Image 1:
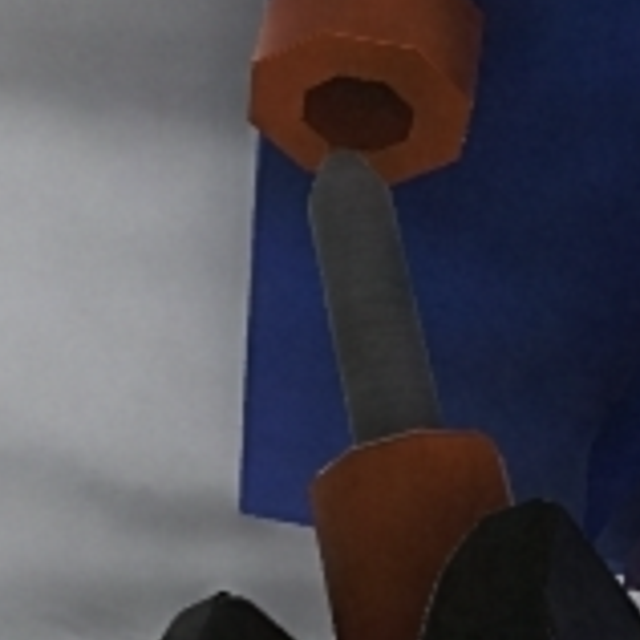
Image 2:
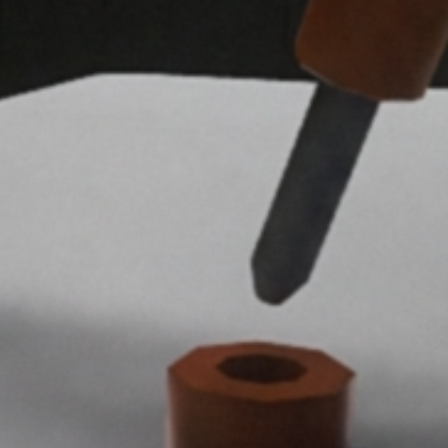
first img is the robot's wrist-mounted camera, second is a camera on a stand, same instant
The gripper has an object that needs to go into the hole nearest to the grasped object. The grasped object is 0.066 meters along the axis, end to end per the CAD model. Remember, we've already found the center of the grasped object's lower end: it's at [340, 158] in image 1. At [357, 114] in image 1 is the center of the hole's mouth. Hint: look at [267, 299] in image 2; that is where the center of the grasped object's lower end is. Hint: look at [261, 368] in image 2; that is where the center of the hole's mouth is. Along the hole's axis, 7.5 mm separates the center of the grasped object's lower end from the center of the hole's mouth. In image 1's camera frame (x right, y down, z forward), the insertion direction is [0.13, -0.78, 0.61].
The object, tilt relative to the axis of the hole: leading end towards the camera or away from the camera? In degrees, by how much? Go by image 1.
2.8° towards
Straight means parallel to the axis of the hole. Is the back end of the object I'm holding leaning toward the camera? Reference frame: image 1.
No.
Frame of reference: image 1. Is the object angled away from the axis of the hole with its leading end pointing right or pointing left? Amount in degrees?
19.4° left
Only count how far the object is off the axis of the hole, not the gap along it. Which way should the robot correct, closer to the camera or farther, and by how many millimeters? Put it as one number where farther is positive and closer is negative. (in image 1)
+2.8 mm
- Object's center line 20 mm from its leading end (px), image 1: [385, 371]
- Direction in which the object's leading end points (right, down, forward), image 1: [-0.19, -0.83, 0.52]
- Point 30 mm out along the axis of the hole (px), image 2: [273, 105]
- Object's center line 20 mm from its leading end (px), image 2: [329, 142]
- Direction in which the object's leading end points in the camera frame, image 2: [-0.29, 0.84, 0.45]
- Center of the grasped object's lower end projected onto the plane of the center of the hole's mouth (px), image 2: [265, 360]
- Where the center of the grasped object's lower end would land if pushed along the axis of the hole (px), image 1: [353, 93]
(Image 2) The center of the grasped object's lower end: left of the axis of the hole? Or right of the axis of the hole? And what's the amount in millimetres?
0.4 mm right
